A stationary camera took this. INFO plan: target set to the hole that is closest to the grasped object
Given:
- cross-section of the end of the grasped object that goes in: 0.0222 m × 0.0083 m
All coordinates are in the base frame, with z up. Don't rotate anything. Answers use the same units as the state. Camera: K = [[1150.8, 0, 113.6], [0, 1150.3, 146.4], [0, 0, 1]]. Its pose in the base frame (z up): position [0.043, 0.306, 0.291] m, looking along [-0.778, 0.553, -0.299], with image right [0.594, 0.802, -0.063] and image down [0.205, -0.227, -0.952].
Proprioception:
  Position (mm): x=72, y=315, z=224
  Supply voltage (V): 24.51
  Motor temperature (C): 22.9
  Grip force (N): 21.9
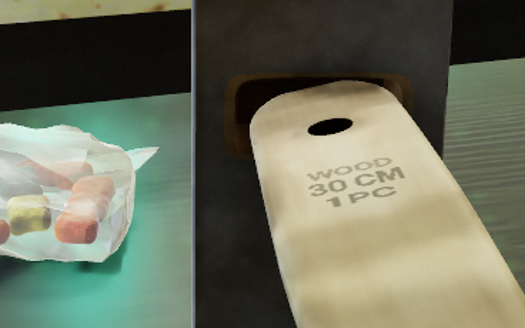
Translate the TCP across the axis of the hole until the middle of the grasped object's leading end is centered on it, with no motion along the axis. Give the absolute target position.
x=73, y=316, z=221

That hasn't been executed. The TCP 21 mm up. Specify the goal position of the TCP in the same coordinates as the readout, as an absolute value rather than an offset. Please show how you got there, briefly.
Now at x=72, y=315, z=224
Move by x=0, y=0, z=21
x: 72 + 0 = 72
y: 315 + 0 = 315
z: 224 + 21 = 245
Answer: x=72, y=315, z=245

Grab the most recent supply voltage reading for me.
24.51 V
